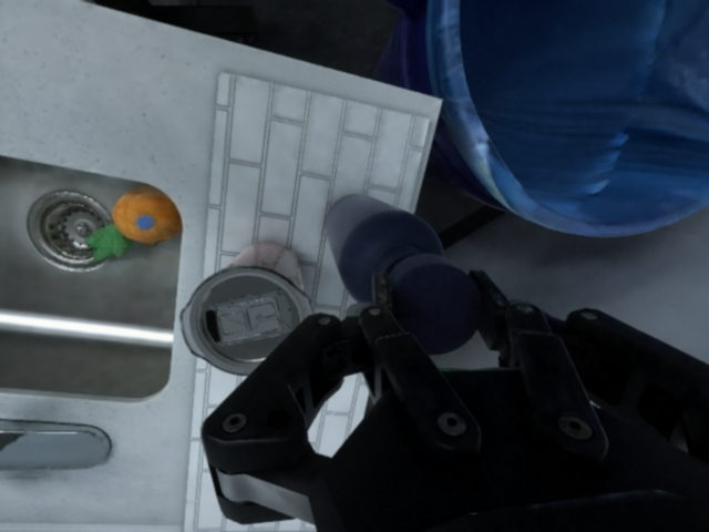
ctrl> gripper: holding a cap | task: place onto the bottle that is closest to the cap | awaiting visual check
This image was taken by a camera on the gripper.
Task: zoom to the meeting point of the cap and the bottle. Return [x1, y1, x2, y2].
[350, 210, 510, 370]
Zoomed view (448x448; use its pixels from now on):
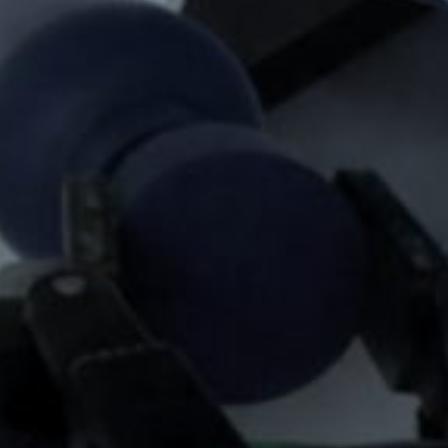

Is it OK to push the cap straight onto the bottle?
No. Swing the cap's tail end 10° right and 3° down in the image, pivoting on its leading end. Move the cap 1.5 mm left and 0.9 mm down in the image. Then push it straight on.

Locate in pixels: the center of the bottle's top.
(176, 213)

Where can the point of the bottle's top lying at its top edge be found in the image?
(180, 123)

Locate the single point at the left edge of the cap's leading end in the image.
(92, 233)

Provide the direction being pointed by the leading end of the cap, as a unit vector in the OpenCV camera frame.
[0.03, -0.21, 0.98]

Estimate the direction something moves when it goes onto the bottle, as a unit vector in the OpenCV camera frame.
[-0.14, -0.27, 0.95]

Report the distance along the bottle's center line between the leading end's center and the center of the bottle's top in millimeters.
14.5 mm

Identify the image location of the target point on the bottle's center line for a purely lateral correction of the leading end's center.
(200, 238)

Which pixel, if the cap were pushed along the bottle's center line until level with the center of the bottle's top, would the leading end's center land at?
(183, 208)

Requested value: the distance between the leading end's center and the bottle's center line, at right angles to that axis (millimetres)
1.7
